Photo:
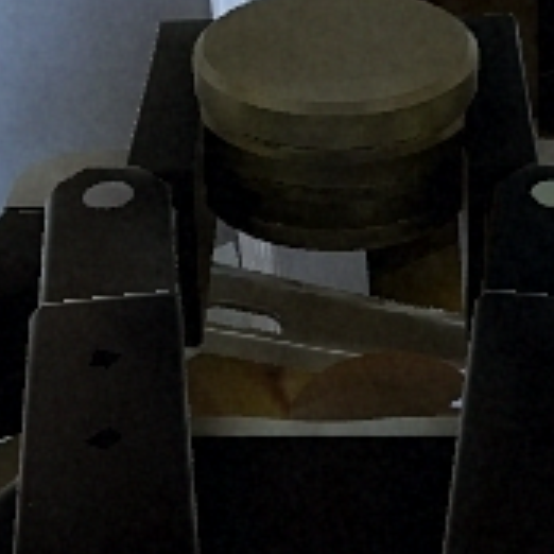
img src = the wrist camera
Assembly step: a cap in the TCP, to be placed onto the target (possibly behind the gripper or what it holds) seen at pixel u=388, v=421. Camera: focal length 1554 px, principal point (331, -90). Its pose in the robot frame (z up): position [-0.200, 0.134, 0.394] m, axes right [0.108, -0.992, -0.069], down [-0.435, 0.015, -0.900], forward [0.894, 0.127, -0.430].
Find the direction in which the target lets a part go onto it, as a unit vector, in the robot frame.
[0.00, 0.00, -1.00]

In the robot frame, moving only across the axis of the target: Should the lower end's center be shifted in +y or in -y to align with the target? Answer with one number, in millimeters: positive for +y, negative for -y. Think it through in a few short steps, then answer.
Move right ≈ 3.8 mm, along [0.14, -0.99, 0.00]
Move away from the camera ≈ -0.5 mm, along [0.99, 0.14, 0.00]
y: 3.8 × -0.99 + -0.5 × 0.14 = -3.8 mm
Final answer: -3.8

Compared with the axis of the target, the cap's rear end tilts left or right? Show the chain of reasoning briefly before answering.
Lower end at (337, 176)
10 mm back along its center line: (336, 96)
If it were straight, that would be at (331, 101)
The difference has a component of 5.4 px right
At about 9.12 px/mm, that's 5.4 / 9.12 = 0.6 mm
Its rear end leans asin(0.6 / 10) = 3° that way, so its lower end points left
Final answer: right

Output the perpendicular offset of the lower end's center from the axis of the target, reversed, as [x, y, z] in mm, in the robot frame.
[0.0, -3.8, 0.0]

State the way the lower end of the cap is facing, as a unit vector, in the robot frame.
[-0.09, 0.05, -0.99]

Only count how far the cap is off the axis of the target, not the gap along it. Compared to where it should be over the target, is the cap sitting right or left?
left
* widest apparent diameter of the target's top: 204 px
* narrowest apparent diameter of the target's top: 148 px
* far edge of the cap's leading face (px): (332, 111)
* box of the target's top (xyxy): [286, 351, 490, 500]
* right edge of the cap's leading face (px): (474, 173)
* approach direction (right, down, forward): [0.07, 0.90, 0.43]
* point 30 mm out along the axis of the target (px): (374, 220)
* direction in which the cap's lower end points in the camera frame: [0.01, 0.94, 0.35]
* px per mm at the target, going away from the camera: 6.0
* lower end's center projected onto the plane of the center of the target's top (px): (357, 420)
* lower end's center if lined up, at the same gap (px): (370, 176)
